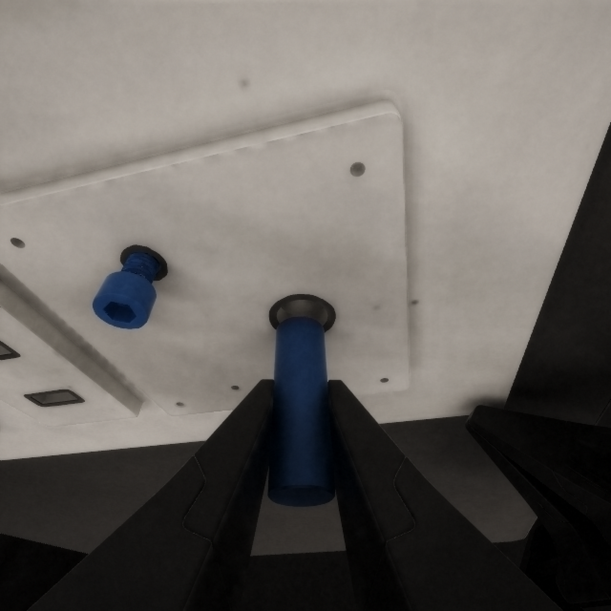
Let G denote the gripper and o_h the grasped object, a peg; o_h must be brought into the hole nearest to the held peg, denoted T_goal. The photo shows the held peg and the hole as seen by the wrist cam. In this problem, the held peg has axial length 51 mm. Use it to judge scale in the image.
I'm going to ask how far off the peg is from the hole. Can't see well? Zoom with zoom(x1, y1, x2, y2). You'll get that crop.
zoom(170, 200, 510, 540)
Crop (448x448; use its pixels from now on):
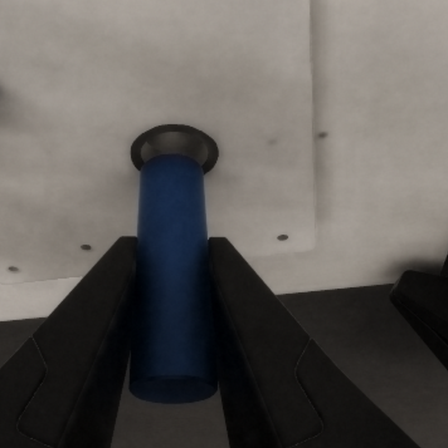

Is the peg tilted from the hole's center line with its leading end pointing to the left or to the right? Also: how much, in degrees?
Left, 0.5 degrees
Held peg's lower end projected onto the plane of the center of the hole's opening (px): [171, 169]
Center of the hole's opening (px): [174, 155]

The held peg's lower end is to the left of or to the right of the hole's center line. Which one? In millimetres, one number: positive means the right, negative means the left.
-0.6
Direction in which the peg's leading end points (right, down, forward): [-0.01, -0.72, 0.69]

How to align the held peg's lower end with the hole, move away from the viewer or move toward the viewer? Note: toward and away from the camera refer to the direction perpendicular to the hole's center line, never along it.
Toward

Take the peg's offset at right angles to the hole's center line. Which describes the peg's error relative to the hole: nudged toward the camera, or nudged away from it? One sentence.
It's nudged away from the camera.
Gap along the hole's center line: 1.3 mm
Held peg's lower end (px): [171, 173]
